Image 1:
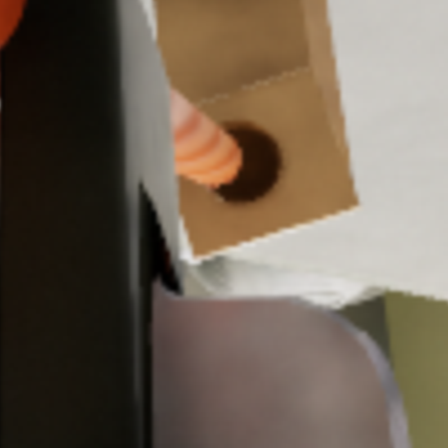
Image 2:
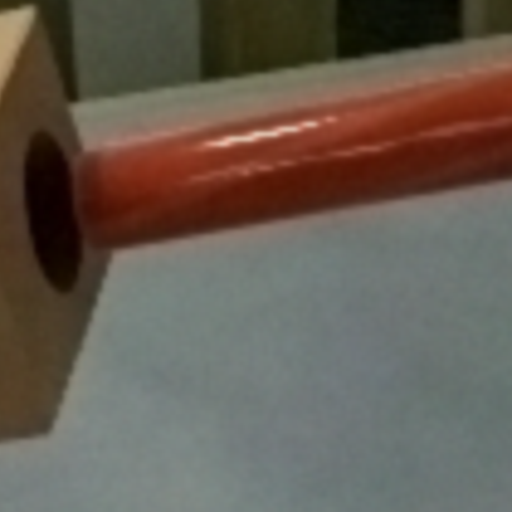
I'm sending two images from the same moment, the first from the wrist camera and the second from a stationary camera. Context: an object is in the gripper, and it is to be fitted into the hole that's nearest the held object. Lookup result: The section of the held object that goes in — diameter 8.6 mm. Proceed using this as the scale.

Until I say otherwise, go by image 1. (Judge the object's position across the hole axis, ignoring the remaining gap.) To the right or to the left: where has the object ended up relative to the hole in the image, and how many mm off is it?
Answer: To the left, 4 mm
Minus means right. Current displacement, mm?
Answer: 4 mm
